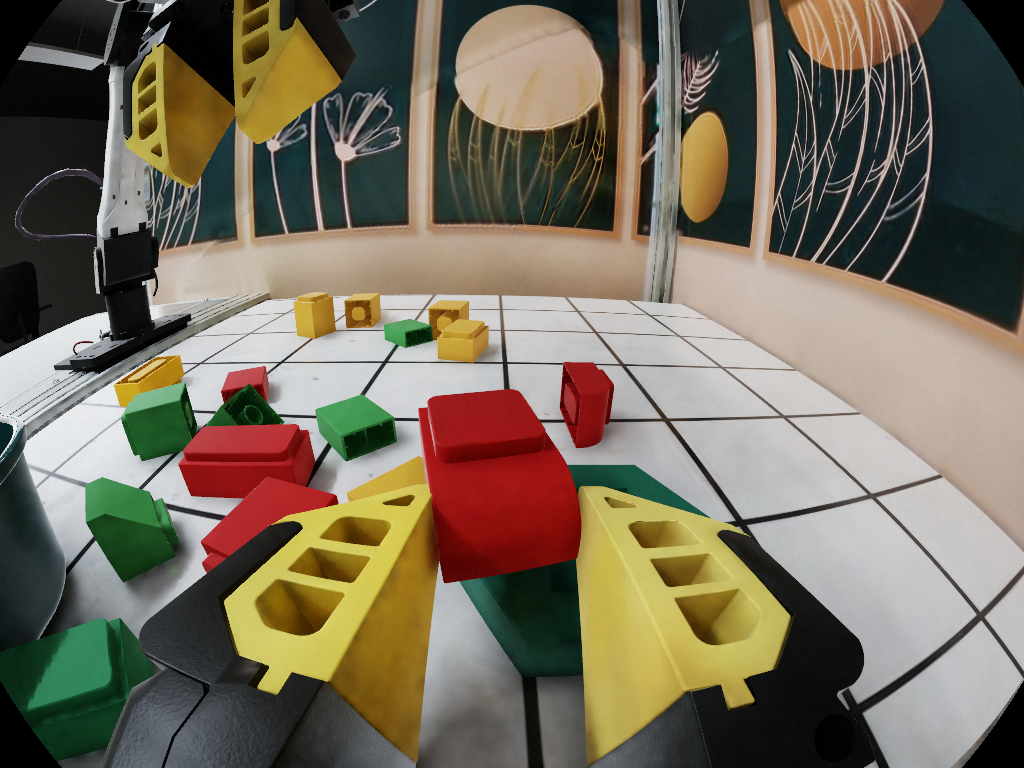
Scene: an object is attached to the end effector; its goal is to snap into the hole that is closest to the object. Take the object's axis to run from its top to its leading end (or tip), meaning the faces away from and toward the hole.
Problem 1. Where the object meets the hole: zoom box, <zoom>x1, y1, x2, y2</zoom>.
<zoom>210, 198, 780, 768</zoom>
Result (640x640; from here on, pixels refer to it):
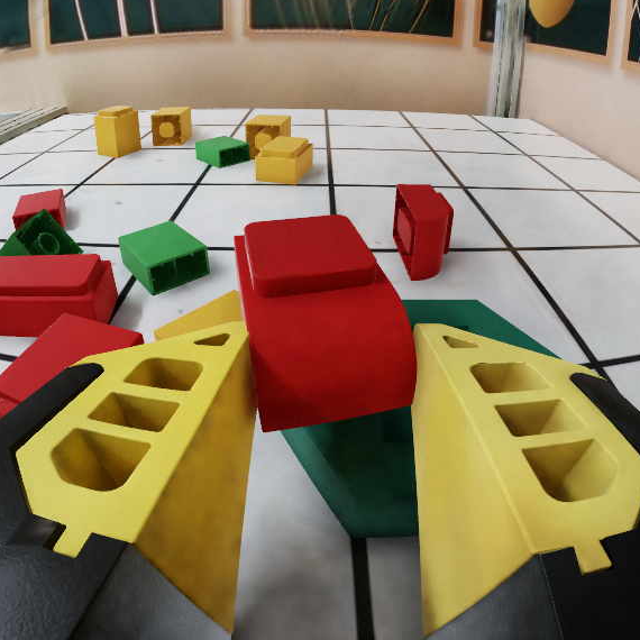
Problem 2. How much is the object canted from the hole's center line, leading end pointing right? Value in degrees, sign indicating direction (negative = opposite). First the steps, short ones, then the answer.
Leading end at [314, 345]
20 mm back along its center line: [313, 275]
If it were straight, that would be at [314, 274]
The difference has a component of 0.1 px left
At about 4.58 px/mm, that's 0.1 / 4.58 = 0.0 mm
Its top leans asin(0.0 / 20) = 0° that way
So: 0
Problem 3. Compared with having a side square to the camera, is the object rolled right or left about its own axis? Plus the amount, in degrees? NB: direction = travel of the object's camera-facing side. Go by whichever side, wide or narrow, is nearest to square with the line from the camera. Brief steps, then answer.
Across its leading end, its midline runs from [248, 354] to [377, 335]
Square to the camera, that would run from [248, 344] to [380, 344]
So it's rolled about 13° right
So: Right, 13°
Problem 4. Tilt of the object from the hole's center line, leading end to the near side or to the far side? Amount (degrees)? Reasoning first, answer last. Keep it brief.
If it were straight, the object would be seen about 50° from end-on
It's seen about 49° from end-on
Its top leans 50 - 49 = 1° to the near side, so its leading end points to the far side
So: Far side, 1°
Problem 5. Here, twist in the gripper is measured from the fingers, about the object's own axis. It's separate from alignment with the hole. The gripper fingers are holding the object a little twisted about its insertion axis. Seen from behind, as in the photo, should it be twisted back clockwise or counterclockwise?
Clockwise
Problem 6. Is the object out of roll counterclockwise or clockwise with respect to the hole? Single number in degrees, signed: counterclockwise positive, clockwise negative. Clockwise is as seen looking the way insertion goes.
16
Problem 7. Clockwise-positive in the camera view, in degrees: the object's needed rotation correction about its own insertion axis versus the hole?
16°
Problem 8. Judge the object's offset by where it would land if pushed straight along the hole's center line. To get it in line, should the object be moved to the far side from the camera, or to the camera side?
To the far side from the camera, 17.0 mm.
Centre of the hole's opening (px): [433, 376]
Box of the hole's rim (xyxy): [373, 325, 507, 442]
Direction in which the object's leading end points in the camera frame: [-0.02, 0.91, 0.41]
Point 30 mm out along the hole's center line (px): [449, 292]
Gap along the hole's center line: 22.1 mm
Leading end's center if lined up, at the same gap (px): [445, 316]
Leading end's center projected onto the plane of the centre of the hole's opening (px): [314, 407]
